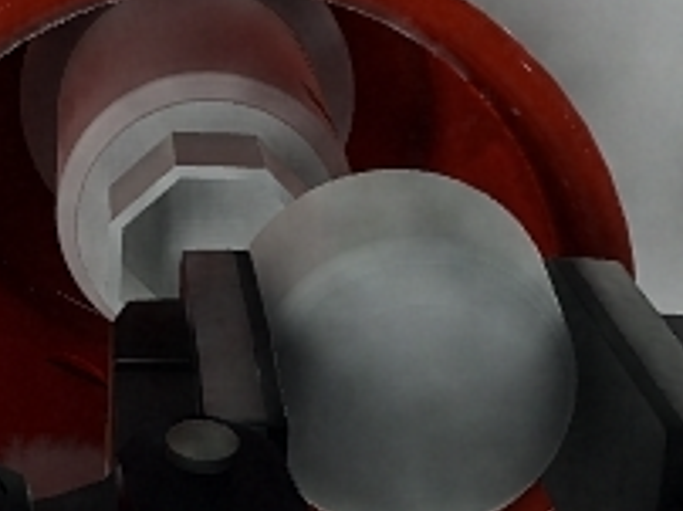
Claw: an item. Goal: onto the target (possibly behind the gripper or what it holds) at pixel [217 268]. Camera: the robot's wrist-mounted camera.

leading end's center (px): (388, 322)
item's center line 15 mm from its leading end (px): (415, 396)
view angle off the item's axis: 27°
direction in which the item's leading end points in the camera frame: [0.02, -0.28, 0.96]
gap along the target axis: 28 mm
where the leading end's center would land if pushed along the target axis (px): (347, 218)
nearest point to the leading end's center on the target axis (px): (236, 379)
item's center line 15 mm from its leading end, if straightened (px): (415, 393)
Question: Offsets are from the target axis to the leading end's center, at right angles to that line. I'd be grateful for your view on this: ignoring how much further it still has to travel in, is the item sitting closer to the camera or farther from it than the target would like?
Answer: closer
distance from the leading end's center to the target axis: 16 mm
